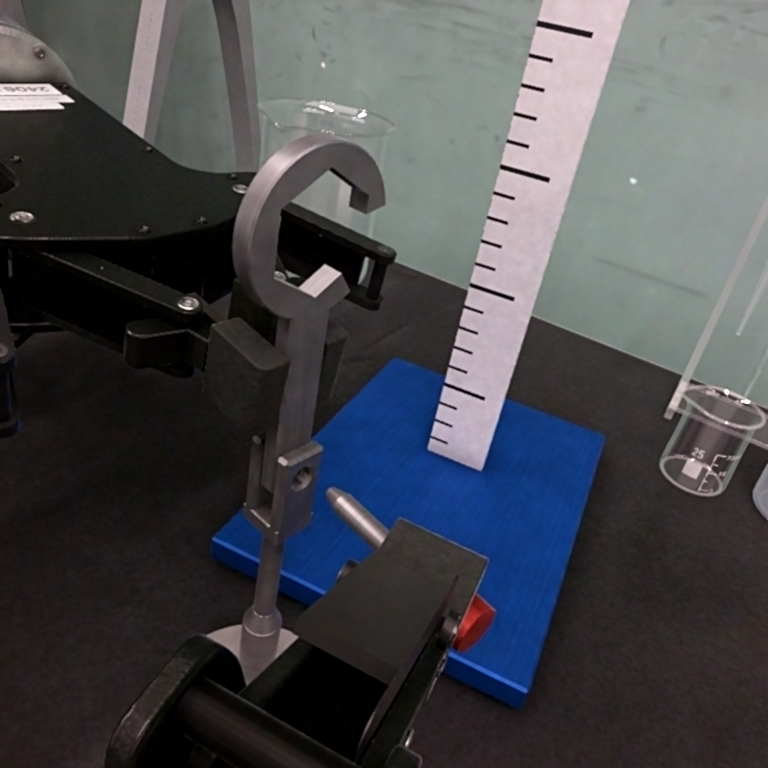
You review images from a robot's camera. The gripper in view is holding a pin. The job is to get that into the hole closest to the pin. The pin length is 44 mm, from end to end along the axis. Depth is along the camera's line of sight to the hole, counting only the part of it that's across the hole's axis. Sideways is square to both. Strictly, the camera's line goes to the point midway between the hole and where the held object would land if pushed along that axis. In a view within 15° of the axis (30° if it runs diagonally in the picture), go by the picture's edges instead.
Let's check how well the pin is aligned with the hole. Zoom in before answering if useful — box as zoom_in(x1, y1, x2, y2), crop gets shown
zoom_in(220, 400, 420, 600)
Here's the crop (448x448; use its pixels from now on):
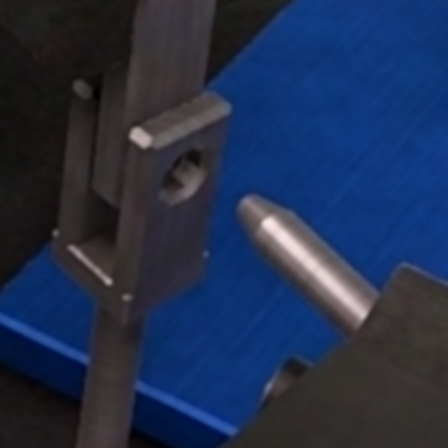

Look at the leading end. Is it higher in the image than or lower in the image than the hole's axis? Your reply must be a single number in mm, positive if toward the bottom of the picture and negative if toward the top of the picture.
-1.5

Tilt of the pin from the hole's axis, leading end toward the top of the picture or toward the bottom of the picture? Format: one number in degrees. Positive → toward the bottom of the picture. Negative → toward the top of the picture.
-3

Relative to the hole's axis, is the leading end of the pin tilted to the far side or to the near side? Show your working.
If it were straight, the pin would be seen about 62° from end-on
It's seen about 59° from end-on
Its back end leans 62 - 59 = 3° to the near side, so its leading end points to the far side
Final answer: far side

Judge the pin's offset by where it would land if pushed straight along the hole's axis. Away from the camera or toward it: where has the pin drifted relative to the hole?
Toward it

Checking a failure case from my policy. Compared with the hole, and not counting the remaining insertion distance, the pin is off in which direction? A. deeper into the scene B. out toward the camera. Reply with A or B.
B

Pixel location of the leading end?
[245, 204]

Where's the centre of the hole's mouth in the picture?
[185, 174]

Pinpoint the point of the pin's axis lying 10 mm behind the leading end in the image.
[311, 267]

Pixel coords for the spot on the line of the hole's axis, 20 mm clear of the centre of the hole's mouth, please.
[320, 287]

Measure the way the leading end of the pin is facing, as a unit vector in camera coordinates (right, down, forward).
[-0.67, -0.51, 0.54]

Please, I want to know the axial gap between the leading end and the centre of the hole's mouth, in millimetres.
11.2

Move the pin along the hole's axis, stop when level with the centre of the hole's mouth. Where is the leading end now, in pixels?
[170, 142]

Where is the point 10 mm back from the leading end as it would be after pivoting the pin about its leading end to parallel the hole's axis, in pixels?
[317, 264]

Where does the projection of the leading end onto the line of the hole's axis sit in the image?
[258, 235]
